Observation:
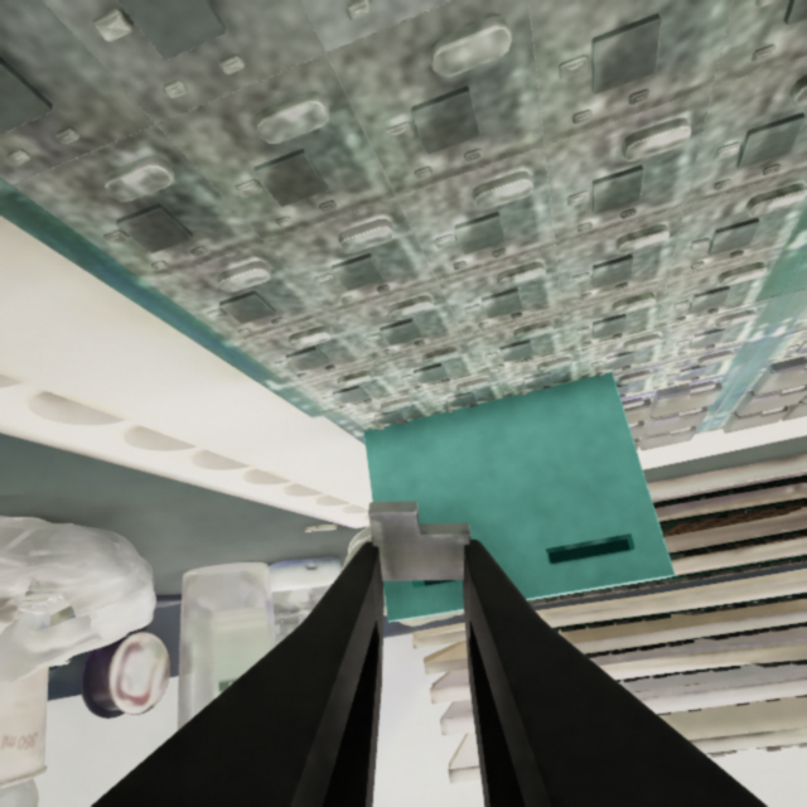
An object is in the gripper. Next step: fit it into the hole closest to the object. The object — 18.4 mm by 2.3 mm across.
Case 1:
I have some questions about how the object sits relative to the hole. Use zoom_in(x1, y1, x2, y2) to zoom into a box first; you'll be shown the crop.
zoom_in(340, 450, 540, 650)
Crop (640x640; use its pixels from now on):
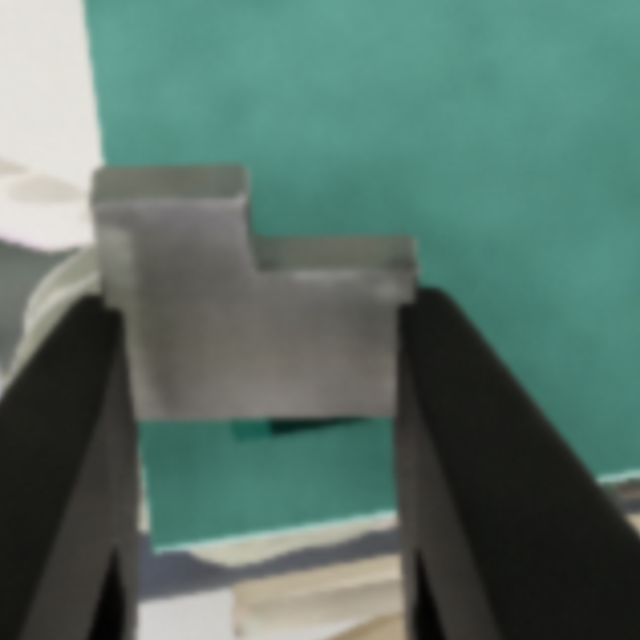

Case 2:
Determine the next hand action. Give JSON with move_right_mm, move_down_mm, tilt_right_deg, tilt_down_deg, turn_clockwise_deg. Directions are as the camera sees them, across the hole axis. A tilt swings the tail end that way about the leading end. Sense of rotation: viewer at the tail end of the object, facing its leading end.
{"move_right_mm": -0.4, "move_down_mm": -1.7, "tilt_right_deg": -11, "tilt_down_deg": 34, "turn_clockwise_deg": -4}

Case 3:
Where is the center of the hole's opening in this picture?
(352,397)

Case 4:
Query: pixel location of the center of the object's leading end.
(265,405)

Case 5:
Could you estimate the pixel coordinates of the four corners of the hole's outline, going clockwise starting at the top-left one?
(226,395), (474,350), (484,399), (233,442)

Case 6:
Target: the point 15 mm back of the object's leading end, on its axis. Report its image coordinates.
(257,242)

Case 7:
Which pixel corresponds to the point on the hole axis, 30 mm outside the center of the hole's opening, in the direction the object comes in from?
(249,375)

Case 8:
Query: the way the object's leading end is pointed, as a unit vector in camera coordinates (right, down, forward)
[0.05, 0.80, 0.59]

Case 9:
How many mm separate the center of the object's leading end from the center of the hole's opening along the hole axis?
Unclear when looking along the axis: roughly 16 to 32 mm. A look from the side would settle it.

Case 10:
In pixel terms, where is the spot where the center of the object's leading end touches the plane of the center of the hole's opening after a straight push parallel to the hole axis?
(357,420)
